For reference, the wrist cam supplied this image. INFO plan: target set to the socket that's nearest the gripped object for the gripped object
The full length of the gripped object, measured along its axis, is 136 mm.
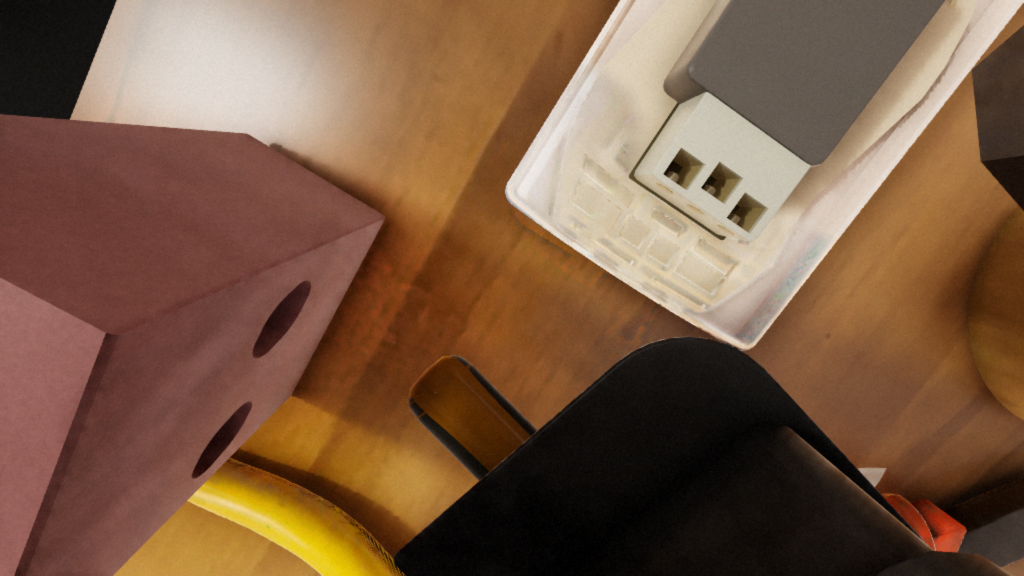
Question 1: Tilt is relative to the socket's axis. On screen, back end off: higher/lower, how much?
Lower, 15°
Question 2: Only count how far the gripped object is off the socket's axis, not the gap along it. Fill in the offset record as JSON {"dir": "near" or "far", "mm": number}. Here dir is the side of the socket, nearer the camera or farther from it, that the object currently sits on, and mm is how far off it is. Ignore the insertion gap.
{"dir": "far", "mm": 1.4}
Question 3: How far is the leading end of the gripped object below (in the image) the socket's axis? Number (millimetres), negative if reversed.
-4.7
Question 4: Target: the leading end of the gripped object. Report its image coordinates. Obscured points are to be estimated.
[424, 371]
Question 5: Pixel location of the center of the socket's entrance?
[283, 318]
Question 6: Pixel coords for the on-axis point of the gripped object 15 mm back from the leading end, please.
[473, 419]
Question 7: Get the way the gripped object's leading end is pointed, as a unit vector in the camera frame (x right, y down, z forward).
[-0.69, -0.72, -0.07]
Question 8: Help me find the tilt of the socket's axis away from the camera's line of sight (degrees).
76
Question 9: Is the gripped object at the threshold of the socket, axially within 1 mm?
No
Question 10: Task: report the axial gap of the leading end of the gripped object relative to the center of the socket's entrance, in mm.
30.0
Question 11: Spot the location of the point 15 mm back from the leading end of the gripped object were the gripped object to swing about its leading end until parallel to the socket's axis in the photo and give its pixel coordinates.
[484, 404]
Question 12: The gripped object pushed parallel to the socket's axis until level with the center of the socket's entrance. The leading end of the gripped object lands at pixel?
[298, 300]
